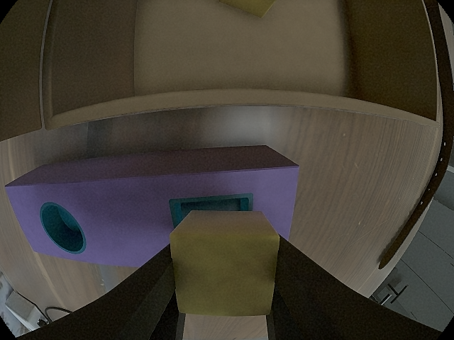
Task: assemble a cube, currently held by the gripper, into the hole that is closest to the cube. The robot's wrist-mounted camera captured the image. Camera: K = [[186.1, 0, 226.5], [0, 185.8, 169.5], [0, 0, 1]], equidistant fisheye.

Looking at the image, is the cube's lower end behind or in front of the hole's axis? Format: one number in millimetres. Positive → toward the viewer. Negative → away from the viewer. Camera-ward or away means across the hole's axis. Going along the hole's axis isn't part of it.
-1

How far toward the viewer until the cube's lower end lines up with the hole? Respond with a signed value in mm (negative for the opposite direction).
1

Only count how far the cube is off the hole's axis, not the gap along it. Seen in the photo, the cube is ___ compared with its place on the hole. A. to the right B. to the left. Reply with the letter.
A

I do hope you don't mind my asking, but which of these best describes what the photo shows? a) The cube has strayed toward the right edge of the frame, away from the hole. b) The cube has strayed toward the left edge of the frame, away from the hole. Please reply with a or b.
a

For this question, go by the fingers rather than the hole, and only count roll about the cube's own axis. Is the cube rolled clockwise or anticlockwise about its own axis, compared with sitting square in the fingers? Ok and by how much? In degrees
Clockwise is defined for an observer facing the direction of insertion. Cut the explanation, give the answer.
0 degrees

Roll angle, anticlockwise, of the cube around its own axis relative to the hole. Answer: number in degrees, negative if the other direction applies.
-3

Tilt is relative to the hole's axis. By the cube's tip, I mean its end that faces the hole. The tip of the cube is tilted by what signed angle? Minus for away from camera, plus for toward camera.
-19°

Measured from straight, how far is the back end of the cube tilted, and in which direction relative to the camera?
19°, toward the camera

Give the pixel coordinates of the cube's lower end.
x=226, y=243

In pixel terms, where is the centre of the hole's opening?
x=213, y=230

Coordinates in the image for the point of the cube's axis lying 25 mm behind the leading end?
x=224, y=281

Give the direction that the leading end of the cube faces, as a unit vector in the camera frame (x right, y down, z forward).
[0.02, -0.01, 1.00]

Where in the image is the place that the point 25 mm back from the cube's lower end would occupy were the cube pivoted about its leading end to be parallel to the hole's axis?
x=238, y=300

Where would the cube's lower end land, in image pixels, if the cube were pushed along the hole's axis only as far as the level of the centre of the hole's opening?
x=223, y=230
